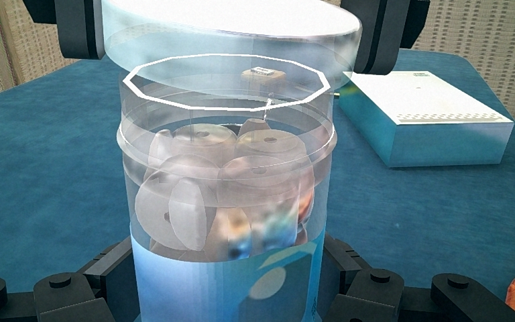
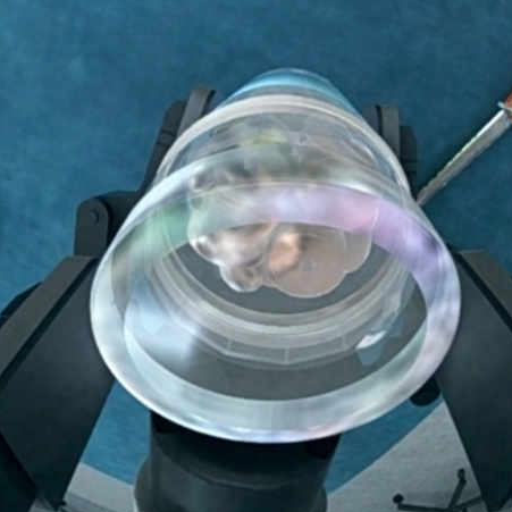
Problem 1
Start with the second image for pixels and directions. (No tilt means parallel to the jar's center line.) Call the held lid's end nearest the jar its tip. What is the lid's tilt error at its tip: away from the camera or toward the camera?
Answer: The tip is off by 3.6° toward the camera.

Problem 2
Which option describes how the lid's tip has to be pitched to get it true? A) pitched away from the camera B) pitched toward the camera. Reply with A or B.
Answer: A

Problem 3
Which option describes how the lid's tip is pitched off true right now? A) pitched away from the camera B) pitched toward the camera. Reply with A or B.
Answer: B

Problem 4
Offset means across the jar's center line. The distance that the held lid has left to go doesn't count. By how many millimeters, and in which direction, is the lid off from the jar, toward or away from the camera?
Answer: 3.4 mm away from the camera

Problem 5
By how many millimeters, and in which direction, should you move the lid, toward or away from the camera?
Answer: 3.4 mm toward the camera

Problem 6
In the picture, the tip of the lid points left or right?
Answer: left

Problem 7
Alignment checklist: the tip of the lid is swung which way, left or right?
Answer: left

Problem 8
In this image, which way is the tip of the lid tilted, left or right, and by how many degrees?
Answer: Left, 5.6 degrees
